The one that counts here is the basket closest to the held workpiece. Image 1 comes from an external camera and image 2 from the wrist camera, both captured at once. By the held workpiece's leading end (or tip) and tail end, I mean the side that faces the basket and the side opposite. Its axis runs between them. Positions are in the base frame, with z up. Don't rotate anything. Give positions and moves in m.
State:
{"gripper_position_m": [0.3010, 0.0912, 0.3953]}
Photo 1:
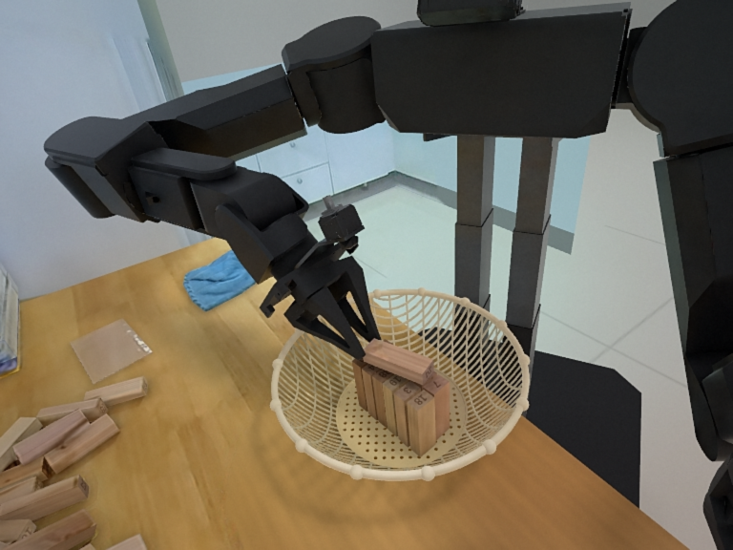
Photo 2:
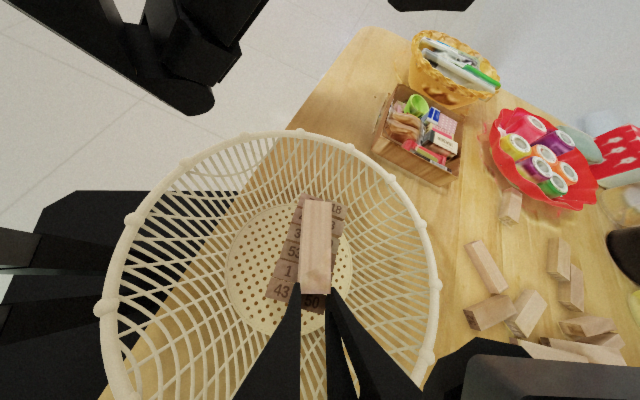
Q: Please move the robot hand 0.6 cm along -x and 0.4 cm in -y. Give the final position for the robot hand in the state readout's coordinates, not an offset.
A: [0.2950, 0.0872, 0.3953]
